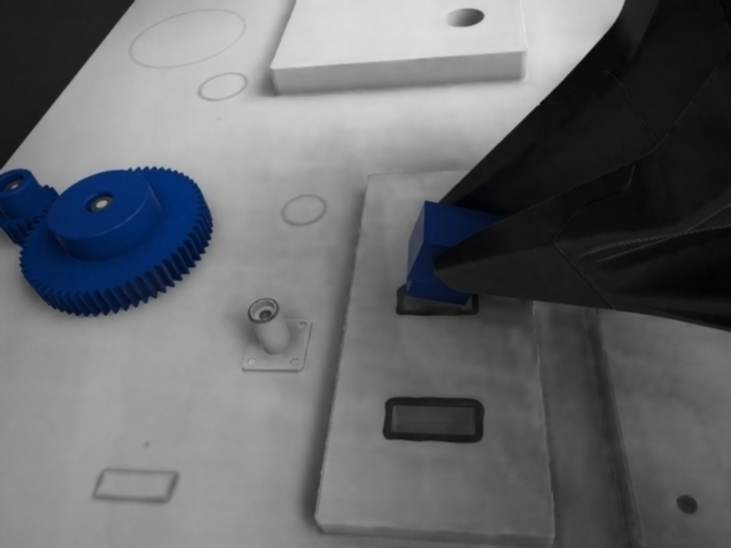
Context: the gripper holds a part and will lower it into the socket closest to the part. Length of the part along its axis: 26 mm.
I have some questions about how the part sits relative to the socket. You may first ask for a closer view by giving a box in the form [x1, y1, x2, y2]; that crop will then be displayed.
[370, 180, 530, 340]
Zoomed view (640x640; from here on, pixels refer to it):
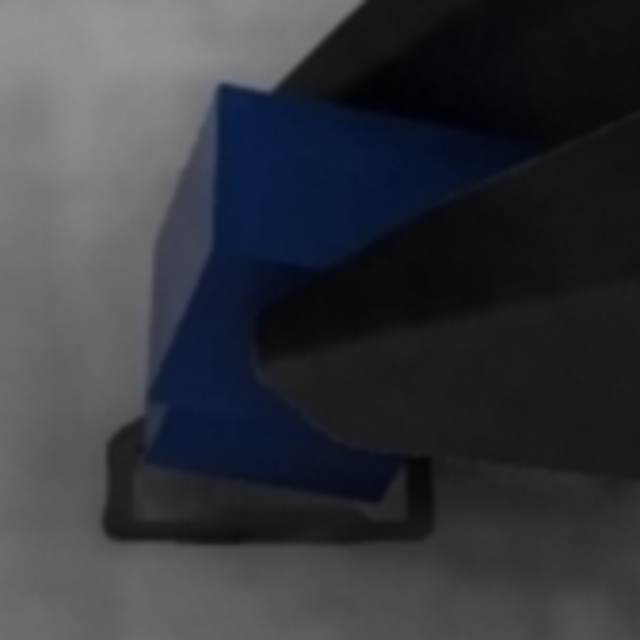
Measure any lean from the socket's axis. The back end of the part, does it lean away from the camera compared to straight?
No
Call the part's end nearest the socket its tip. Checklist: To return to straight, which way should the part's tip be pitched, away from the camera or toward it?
The tip should be pitched 8° toward the camera.
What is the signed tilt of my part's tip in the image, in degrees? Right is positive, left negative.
-18°
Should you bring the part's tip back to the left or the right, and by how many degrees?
The right, 18°
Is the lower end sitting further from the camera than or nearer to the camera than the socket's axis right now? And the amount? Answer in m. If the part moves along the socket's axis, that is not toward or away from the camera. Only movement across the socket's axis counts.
0.0000 m
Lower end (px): (262, 432)
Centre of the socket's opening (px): (269, 462)
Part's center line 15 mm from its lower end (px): (328, 306)
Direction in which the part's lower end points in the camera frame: [-0.18, 0.54, 0.82]
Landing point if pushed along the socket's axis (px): (265, 462)
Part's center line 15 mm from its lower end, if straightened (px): (251, 278)
